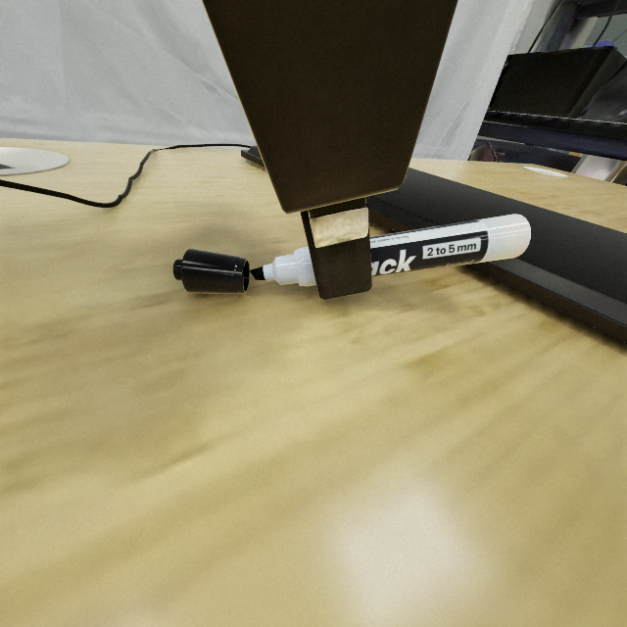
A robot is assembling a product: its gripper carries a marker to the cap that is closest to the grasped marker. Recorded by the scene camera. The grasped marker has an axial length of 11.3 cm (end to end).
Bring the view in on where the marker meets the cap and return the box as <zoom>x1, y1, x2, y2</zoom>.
<zoom>240, 220, 350, 330</zoom>
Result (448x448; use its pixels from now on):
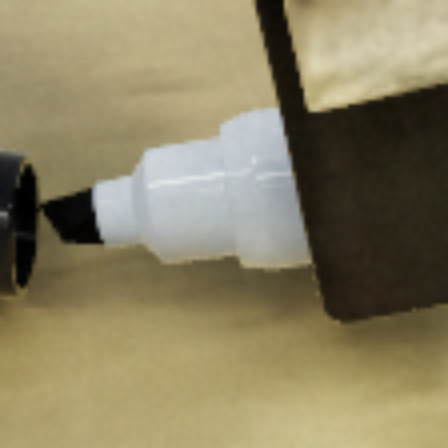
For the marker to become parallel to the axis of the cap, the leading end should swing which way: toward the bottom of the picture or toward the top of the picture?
Up
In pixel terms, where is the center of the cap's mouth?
[26, 227]
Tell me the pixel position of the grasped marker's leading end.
[40, 218]
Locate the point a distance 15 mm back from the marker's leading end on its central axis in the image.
[178, 198]
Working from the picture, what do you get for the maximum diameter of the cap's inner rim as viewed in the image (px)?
125
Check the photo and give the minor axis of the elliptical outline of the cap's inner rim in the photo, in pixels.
24
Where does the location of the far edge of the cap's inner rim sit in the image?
[37, 227]
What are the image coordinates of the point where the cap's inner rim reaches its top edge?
[29, 163]
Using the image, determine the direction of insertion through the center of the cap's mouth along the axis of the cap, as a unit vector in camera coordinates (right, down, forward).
[-0.99, -0.08, -0.09]
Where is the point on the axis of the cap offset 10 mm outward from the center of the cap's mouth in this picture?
[122, 235]
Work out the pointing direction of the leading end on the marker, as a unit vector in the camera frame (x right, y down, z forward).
[-0.99, 0.14, 0.03]
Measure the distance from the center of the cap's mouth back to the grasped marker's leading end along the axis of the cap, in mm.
1.0
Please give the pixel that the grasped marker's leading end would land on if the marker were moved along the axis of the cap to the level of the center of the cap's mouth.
[30, 217]
